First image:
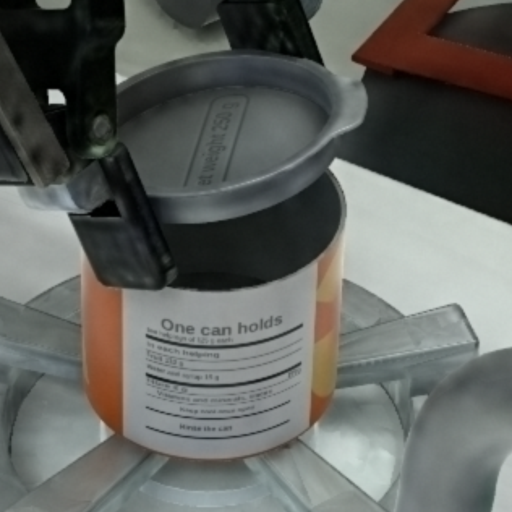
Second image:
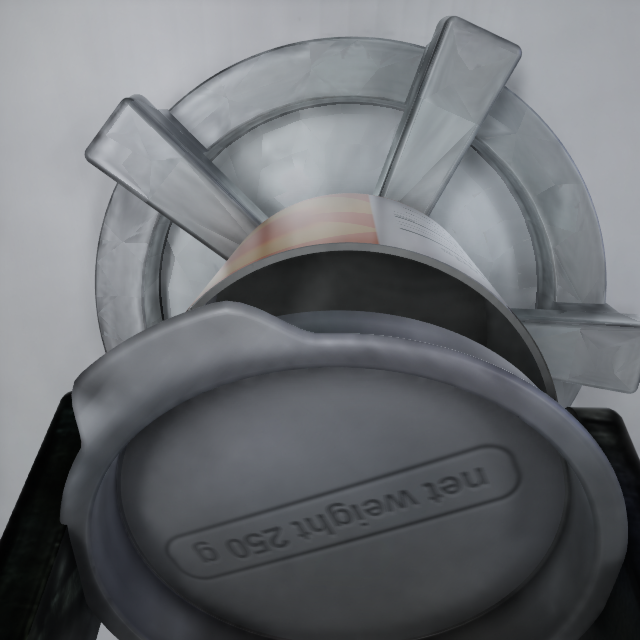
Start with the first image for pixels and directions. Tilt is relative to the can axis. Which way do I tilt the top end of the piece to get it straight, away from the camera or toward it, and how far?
Toward the camera, 6.6 degrees

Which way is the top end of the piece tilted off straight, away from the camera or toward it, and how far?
Away from the camera, 6.6 degrees

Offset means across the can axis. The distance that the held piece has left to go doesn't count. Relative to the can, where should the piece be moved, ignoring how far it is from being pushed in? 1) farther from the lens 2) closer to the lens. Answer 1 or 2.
2

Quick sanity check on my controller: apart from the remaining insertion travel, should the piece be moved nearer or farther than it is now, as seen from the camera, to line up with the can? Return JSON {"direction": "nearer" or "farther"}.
{"direction": "nearer"}

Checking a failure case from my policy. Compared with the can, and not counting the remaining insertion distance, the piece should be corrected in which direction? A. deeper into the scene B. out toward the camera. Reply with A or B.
B

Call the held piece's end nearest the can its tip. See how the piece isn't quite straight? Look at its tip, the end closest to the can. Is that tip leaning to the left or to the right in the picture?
Right

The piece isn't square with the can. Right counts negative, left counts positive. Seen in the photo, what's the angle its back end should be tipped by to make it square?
-11.0°
